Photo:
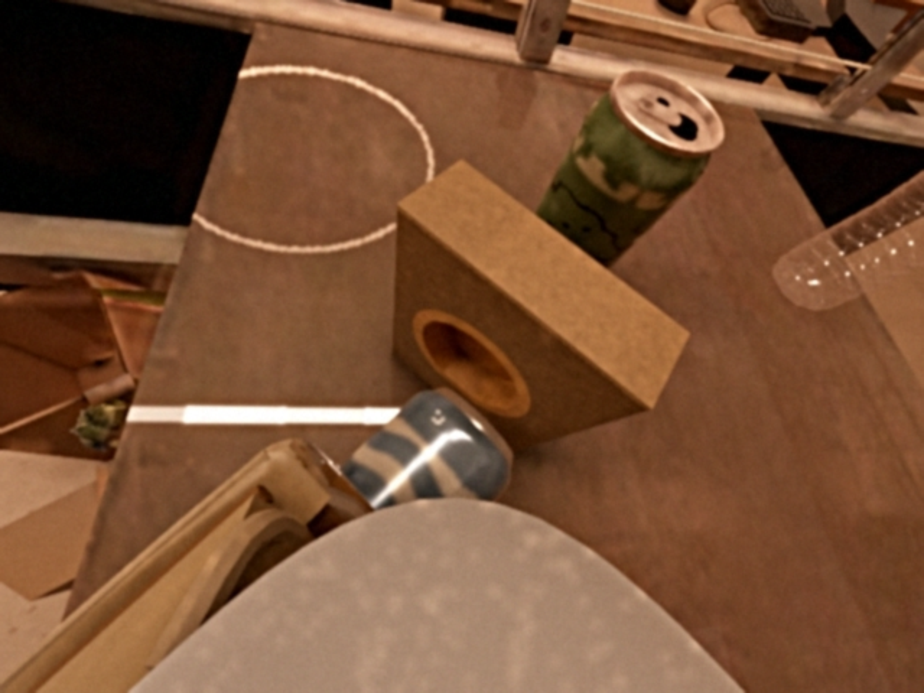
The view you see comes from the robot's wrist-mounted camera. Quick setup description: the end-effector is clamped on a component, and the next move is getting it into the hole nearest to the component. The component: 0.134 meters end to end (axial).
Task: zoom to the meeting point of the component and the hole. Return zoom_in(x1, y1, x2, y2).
zoom_in(340, 270, 650, 580)
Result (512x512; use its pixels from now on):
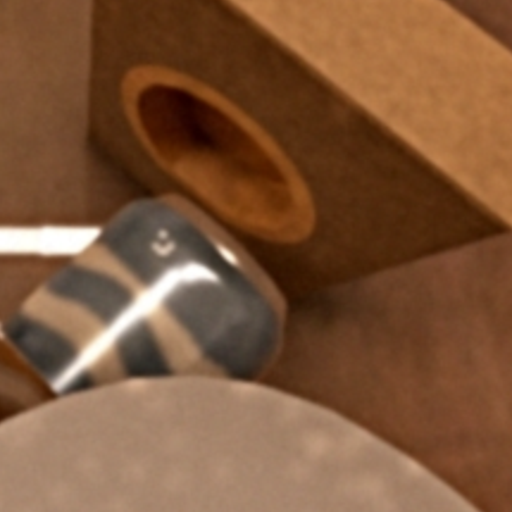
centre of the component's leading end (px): [225, 251]
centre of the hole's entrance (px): [210, 160]
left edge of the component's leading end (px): [168, 193]
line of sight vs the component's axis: 81.1 degrees
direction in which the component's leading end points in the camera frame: [0.70, -0.66, 0.28]
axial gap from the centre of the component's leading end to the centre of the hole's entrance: 16.6 mm
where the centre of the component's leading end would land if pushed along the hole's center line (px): [262, 205]
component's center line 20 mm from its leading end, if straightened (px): [176, 313]

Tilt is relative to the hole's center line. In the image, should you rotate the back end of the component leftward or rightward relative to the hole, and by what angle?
Rightward, 4.4°

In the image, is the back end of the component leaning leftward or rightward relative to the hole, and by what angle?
Leftward, 4.4°

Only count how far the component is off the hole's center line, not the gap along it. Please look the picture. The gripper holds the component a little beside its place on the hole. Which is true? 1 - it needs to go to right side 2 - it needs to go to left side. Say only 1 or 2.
2

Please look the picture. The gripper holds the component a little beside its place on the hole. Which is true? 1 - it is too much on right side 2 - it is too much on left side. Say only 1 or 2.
1

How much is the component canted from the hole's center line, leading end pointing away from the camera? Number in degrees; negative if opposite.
-8.6

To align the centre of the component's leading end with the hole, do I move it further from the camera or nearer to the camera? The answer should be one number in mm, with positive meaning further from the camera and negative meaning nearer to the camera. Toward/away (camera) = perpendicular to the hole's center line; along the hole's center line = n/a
-0.5
